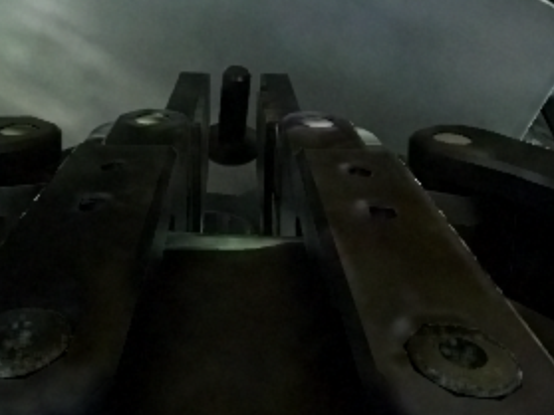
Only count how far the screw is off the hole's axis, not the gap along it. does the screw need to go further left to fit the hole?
yes

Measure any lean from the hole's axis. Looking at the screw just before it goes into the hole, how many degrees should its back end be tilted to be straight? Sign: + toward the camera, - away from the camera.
-18°

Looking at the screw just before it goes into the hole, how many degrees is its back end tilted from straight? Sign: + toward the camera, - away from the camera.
+18°

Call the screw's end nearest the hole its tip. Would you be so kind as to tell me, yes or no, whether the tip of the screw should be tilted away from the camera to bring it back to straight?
No
